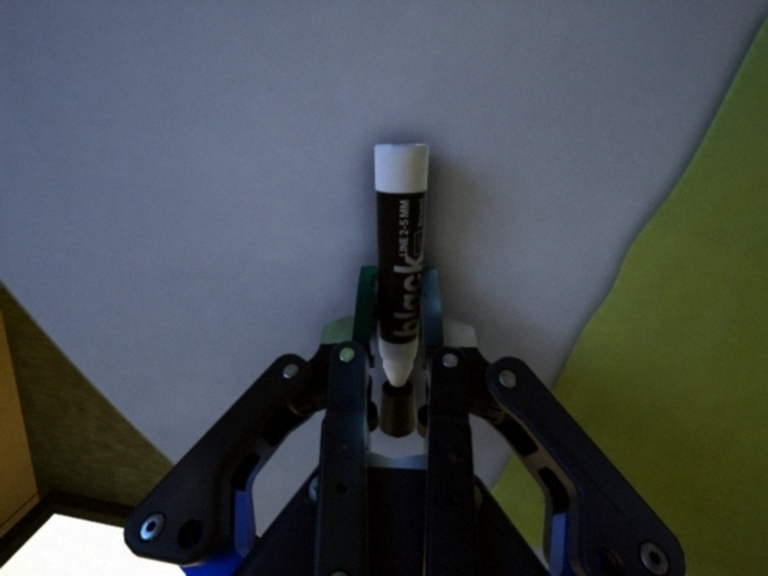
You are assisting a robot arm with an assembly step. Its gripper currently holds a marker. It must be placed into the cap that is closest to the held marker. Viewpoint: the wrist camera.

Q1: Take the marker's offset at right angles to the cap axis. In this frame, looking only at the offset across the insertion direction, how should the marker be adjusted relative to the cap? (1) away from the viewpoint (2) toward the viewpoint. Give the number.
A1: 2
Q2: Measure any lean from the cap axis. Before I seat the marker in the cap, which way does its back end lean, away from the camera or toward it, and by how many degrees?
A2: Toward the camera, by 4 degrees.
